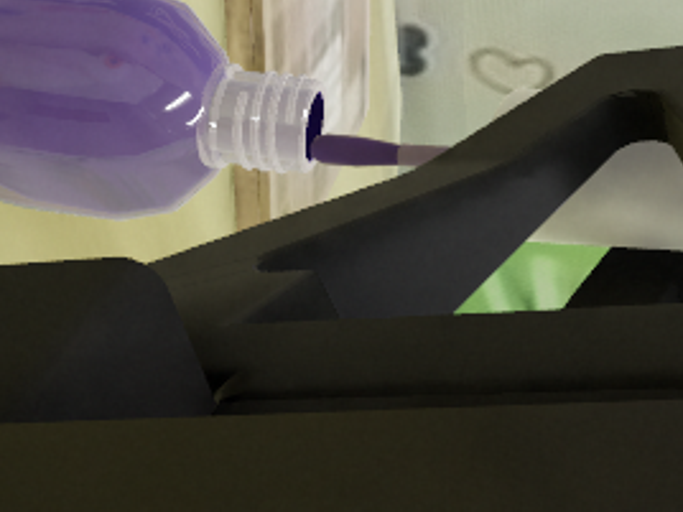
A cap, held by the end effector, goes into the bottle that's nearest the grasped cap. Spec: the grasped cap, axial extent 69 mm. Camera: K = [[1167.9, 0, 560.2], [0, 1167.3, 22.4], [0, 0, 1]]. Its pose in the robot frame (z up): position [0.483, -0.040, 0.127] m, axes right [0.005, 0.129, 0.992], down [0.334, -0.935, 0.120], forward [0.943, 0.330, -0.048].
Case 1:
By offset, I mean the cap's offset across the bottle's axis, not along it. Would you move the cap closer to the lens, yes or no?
No
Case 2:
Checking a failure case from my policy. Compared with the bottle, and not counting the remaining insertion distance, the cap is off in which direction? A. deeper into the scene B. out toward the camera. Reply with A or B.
B
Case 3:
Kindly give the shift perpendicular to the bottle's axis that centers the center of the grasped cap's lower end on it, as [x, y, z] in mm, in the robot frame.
[4.9, 3.8, 0.0]
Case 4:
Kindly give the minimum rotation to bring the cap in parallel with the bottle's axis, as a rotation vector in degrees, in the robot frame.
[-2, 22, 0]
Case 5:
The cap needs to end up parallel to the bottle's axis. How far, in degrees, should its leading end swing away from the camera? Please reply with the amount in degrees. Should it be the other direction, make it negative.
-22
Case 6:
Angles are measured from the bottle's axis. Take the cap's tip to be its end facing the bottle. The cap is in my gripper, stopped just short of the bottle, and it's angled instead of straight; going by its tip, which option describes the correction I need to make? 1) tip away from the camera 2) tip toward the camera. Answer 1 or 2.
2
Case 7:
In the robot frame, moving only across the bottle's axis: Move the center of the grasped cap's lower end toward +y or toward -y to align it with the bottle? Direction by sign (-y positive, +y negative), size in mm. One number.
-4
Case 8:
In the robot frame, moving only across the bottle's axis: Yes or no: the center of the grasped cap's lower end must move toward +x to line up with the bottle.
Yes
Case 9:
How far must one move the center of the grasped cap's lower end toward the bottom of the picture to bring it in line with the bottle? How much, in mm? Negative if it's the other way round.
-3
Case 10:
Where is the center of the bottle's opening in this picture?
(315, 126)
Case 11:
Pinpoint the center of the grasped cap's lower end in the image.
(316, 148)
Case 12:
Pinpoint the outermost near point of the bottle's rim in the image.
(306, 125)
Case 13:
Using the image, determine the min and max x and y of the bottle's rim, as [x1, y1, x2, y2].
[305, 92, 325, 161]
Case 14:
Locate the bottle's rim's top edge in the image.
(320, 91)
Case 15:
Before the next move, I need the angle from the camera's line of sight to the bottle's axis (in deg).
76 deg
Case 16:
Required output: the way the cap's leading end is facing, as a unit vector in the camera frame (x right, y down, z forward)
[-0.91, -0.02, 0.41]
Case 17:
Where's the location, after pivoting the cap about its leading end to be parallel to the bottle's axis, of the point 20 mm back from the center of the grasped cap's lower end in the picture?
(476, 168)
